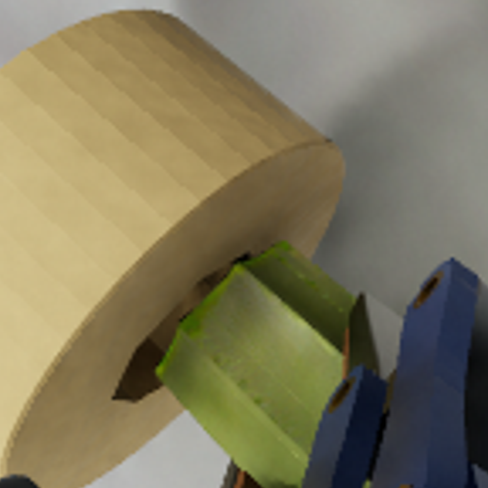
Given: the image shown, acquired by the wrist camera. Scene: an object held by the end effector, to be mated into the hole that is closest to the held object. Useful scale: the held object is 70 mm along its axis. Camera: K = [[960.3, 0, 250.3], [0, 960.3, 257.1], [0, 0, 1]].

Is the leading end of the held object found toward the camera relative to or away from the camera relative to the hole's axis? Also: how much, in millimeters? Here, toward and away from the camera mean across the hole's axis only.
Can't tell exactly from this view: probably between 8.0 mm toward and 4.0 mm away. A closer look or another angle would help.
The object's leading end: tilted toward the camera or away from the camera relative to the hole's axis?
away
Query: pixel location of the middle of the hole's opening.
(189, 332)
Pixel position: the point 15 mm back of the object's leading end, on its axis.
(275, 360)
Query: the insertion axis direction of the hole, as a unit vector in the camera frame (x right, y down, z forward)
[-0.72, -0.63, 0.28]
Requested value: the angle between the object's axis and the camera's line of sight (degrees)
72.2
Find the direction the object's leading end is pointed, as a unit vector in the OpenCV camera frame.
[-0.70, -0.64, 0.32]
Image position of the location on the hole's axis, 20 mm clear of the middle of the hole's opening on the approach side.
(258, 396)
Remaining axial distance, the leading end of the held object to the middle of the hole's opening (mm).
3.6 mm
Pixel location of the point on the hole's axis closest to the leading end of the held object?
(201, 343)
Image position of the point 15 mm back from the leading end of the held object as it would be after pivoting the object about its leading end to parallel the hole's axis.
(277, 360)
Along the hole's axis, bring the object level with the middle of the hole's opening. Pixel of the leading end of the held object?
(212, 300)
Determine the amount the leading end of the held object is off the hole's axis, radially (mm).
8.8
